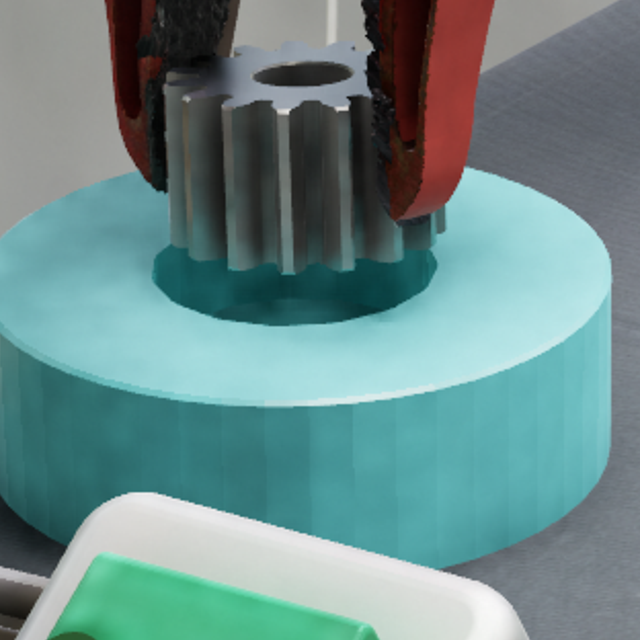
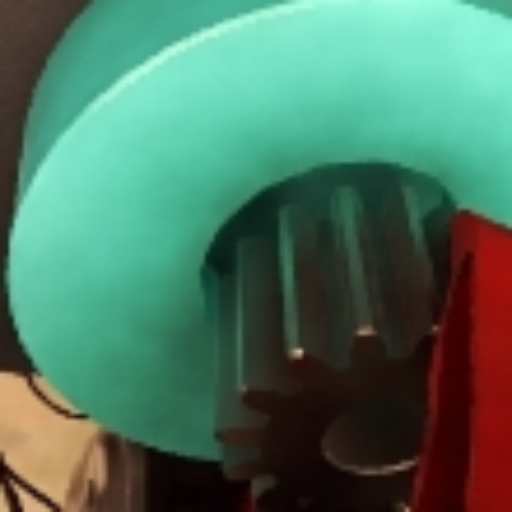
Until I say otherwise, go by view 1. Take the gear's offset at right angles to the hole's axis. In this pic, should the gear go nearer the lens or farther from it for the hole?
Farther
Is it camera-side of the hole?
Yes.
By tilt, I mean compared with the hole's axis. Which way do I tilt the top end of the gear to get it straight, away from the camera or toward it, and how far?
Toward the camera, 7 degrees
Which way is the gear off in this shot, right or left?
It's off to the right.
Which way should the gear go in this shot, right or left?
It should go left.
